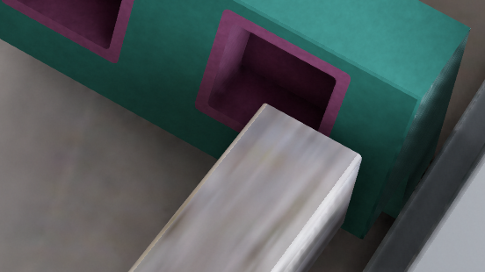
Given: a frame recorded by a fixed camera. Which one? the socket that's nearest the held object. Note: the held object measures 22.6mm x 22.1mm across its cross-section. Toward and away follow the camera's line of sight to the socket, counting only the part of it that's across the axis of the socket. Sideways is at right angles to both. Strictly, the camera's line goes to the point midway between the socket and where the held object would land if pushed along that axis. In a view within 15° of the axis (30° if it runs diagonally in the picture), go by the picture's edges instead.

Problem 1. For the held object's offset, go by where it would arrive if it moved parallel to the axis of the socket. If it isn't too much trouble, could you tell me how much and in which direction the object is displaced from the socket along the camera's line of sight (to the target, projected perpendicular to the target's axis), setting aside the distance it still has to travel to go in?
0.8 mm away from the camera

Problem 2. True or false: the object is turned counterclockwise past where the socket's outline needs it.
True

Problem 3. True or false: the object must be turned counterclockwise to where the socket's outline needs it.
False

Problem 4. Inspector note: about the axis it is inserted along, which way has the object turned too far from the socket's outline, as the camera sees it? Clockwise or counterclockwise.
counterclockwise

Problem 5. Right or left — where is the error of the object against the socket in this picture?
Right

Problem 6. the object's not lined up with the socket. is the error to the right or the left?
to the right

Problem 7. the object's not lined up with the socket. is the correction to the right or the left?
to the left

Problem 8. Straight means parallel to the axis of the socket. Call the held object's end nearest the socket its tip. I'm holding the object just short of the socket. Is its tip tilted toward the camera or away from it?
Toward the camera.

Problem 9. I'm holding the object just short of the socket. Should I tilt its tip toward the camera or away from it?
Away from the camera.
